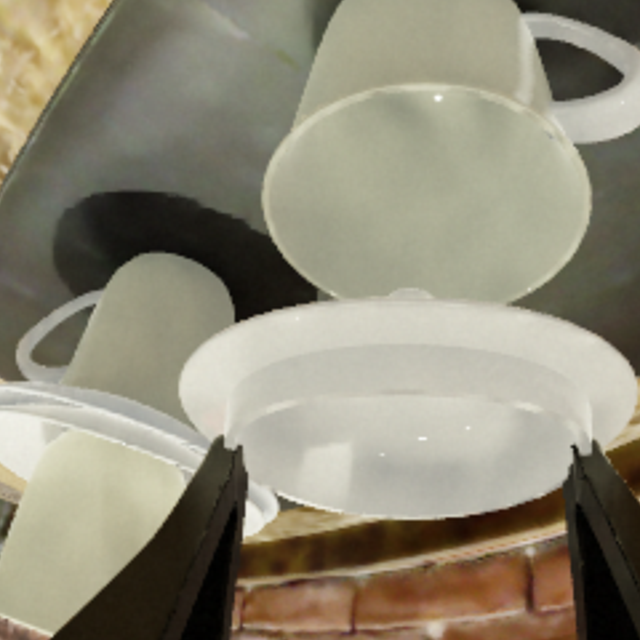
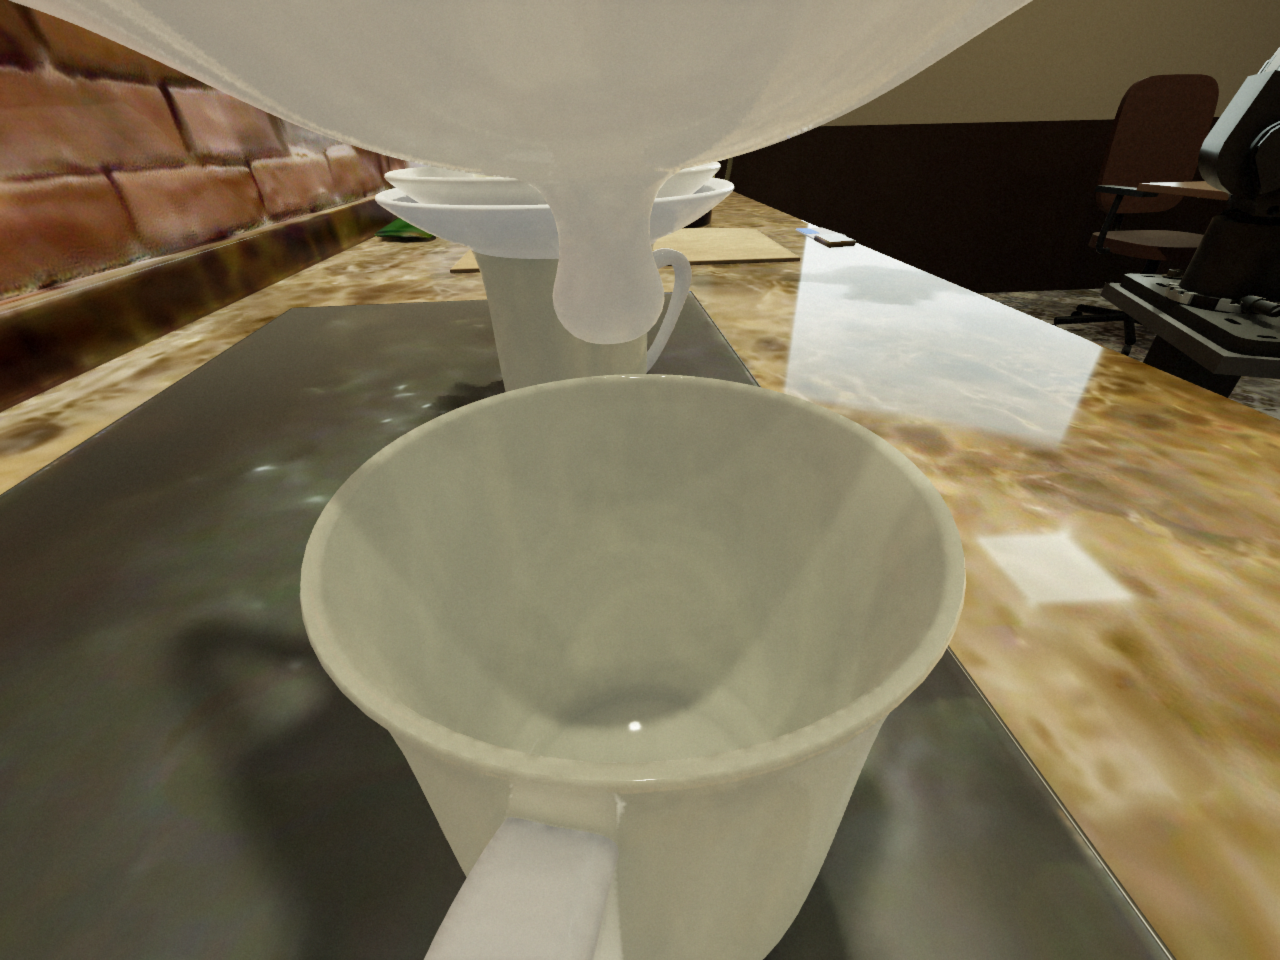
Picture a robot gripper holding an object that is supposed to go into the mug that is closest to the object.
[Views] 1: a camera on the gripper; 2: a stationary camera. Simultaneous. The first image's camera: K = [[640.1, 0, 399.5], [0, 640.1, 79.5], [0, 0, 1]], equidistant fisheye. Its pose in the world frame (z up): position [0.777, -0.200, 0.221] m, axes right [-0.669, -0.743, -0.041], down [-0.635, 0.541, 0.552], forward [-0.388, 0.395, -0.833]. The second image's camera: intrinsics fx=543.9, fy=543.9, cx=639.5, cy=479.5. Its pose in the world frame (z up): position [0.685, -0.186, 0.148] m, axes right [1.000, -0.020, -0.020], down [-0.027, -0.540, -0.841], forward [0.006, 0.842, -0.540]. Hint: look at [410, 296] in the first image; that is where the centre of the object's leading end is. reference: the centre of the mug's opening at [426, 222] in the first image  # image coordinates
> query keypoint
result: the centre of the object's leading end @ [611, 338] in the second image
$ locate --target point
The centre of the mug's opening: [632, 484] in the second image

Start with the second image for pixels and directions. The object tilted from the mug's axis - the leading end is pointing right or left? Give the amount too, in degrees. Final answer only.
right, 1°
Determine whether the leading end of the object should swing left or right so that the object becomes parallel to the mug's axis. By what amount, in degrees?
left, 1°
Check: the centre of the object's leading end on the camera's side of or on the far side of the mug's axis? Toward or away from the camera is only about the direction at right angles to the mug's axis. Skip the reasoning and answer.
far side
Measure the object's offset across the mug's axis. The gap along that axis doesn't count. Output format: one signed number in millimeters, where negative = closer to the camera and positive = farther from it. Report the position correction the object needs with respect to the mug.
-7.0
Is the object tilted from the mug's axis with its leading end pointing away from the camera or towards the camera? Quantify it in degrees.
away, 1°
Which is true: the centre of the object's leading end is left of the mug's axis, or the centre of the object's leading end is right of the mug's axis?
left
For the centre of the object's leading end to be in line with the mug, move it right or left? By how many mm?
right, 2.1 mm
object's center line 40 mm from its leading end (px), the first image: [408, 443]
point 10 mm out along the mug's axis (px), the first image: [426, 251]
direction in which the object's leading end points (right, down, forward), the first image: [0.02, -0.56, 0.83]
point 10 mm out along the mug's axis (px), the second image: [630, 424]
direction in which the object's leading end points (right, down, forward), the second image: [0.04, 0.84, 0.55]
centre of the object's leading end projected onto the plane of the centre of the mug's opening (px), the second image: [617, 461]
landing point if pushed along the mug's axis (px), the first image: [412, 238]
